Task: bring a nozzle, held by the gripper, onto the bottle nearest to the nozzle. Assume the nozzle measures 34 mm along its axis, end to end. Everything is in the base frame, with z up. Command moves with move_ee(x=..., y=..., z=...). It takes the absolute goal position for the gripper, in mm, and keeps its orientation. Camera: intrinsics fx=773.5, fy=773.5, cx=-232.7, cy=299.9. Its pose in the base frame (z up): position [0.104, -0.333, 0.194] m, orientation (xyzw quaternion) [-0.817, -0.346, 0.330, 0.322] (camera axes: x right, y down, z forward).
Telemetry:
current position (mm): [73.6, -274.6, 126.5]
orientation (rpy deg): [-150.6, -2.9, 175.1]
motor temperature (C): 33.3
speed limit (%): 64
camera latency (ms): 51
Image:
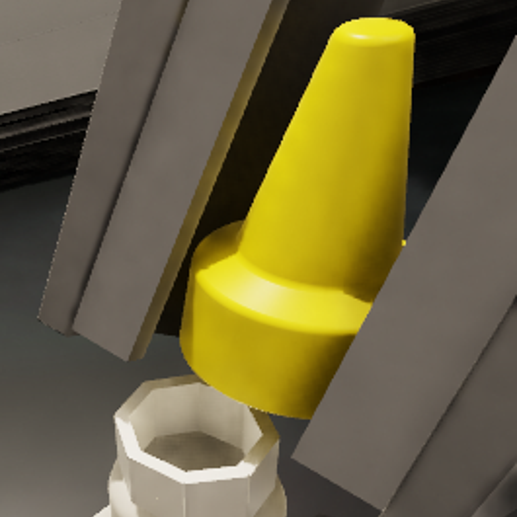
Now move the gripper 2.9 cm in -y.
move_ee(x=73.6, y=-303.6, z=126.5)
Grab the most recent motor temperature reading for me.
33.3 C
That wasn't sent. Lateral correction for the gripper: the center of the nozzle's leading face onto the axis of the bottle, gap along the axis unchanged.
move_ee(x=69.8, y=-284.7, z=126.5)
